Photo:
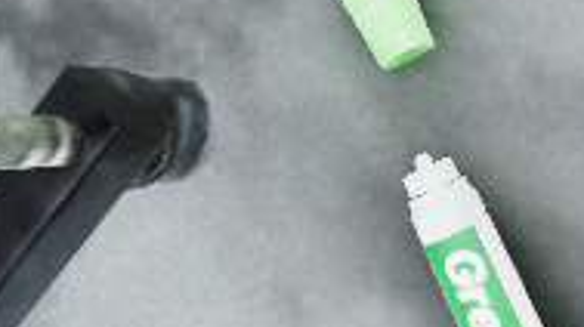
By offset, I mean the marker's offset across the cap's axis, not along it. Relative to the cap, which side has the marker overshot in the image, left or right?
Left
